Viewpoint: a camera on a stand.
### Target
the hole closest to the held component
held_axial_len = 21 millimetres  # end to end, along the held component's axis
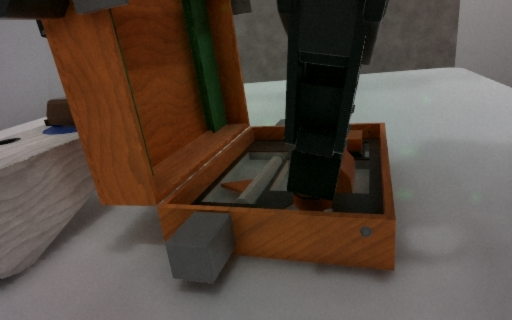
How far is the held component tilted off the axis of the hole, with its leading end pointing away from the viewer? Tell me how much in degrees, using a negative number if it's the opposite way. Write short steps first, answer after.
Leading end at (313, 204)
10 mm back along its center line: (312, 182)
If it were straight, that would be at (312, 182)
The difference has a component of 0.1 px away from the viewer
At about 1.02 px/mm, that's 0.1 / 1.02 = 0.1 mm
Its back end leans asin(0.1 / 10) = 1° that way, so its leading end points toward the viewer
So: -1

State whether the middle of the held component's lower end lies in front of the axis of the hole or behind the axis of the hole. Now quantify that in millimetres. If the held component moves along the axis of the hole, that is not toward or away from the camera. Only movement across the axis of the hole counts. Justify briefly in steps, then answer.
Leading end at (313, 204), hole at (308, 208)
Gap along the axis ≈ 1.0 mm
Pushed straight in, it lands at (313, 206)
Its miss has a component of 1.8 px away from the viewer
Scale that way ≈ 1.17 px/mm
Offset = 1.8 / 1.17 = 1.5 mm
So: 1.5 mm behind

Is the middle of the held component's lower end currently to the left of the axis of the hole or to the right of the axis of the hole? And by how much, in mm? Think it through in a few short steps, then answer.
Leading end at (313, 204), hole at (308, 208)
Gap along the axis ≈ 1.0 mm
Pushed straight in, it lands at (313, 206)
Its miss has a component of 5.7 px to the right
Scale that way ≈ 2.46 px/mm
Offset = 5.7 / 2.46 = 2.3 mm
So: 2.3 mm right
